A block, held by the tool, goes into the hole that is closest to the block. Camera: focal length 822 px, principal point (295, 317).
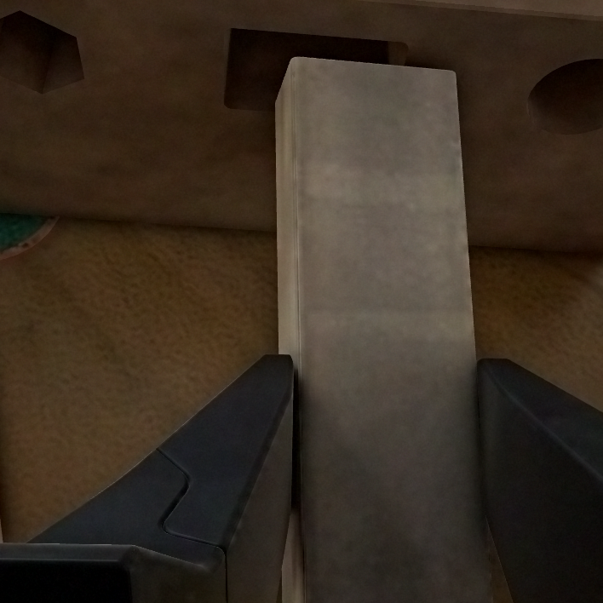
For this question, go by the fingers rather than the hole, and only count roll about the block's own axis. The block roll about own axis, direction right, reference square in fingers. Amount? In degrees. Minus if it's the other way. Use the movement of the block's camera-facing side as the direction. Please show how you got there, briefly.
Across its leading end, its midline runs from (282, 80) to (440, 94)
Square in the fingers, that would run from (280, 88) to (444, 86)
So it's rolled about 11° right
Answer: +11

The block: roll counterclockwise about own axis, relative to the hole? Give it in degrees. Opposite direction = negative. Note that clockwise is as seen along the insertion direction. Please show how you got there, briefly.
Across its leading end, its midline runs from (282, 80) to (440, 94)
Matched to the hole, that would run from (281, 85) to (443, 89)
So it's rolled about 7° clockwise
Answer: -7

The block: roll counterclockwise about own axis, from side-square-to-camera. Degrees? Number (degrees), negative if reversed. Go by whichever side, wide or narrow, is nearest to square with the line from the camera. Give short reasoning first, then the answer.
Across its leading end, its midline runs from (282, 80) to (440, 94)
Square to the camera, that would run from (281, 93) to (445, 82)
So it's rolled about 17° clockwise
Answer: -17

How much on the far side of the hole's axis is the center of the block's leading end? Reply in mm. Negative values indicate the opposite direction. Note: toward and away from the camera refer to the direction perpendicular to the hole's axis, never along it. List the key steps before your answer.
Leading end at (362, 87), hole at (312, 77)
Gap along the axis ≈ 2.8 mm
Pushed straight in, it lands at (362, 74)
Its miss has a component of 2.8 px towards the camera
Scale that way ≈ 4.8 px/mm
Offset = 2.8 / 4.8 = 0.6 mm
Answer: -0.6

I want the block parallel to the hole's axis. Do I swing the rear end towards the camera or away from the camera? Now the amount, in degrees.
Towards, 15 degrees

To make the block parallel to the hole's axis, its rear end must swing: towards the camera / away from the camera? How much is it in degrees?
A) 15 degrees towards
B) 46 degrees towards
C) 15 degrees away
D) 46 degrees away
A

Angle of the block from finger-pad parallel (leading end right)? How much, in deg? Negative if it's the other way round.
-2

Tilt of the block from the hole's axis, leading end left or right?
Left

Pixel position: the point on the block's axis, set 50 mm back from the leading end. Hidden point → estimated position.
(376, 421)

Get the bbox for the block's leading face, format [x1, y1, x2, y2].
[273, 54, 458, 116]

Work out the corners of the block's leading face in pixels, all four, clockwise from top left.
(291, 54), (458, 69), (424, 116), (273, 104)

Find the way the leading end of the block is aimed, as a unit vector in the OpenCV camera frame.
[-0.02, -0.97, 0.23]

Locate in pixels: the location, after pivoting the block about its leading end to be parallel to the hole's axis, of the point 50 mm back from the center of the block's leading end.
(366, 396)
